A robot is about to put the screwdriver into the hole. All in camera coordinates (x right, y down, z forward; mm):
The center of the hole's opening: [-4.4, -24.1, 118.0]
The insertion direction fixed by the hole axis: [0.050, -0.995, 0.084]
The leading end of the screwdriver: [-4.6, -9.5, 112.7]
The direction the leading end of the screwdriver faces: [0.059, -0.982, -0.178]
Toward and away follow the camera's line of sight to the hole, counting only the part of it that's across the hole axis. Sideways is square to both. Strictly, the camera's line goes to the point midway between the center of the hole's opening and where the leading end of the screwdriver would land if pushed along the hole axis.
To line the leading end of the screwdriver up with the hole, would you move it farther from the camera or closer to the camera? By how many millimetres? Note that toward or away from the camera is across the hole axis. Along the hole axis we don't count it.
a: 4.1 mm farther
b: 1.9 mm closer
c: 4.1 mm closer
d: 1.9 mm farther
a

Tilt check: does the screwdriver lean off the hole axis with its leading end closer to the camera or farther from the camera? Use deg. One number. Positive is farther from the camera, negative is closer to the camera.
-15

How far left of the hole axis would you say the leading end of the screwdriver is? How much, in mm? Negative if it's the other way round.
-0.3
